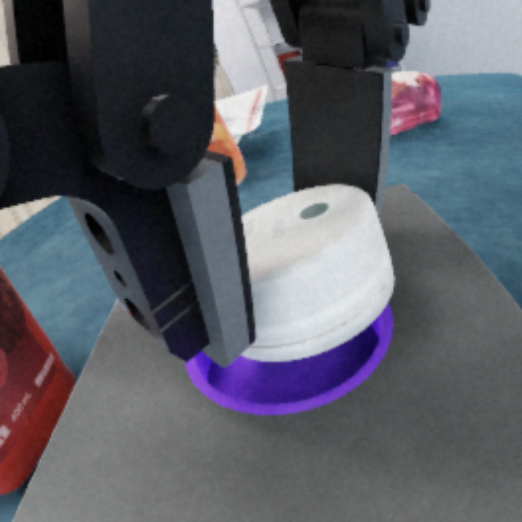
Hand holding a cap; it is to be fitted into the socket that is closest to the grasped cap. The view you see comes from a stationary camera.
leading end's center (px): (305, 297)
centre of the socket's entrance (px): (285, 325)
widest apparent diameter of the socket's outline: 192 px
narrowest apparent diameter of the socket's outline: 129 px
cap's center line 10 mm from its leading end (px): (289, 258)
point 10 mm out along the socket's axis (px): (275, 288)
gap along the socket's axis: 4 mm
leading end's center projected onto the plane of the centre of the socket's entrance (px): (307, 310)
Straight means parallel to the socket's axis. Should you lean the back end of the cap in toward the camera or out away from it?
toward
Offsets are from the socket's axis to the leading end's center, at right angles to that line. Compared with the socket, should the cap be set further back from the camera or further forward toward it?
Further forward
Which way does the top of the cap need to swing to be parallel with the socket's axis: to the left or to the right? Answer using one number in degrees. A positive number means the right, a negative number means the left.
8.0
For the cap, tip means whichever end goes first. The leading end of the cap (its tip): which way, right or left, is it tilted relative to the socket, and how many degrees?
Right, 8.0°
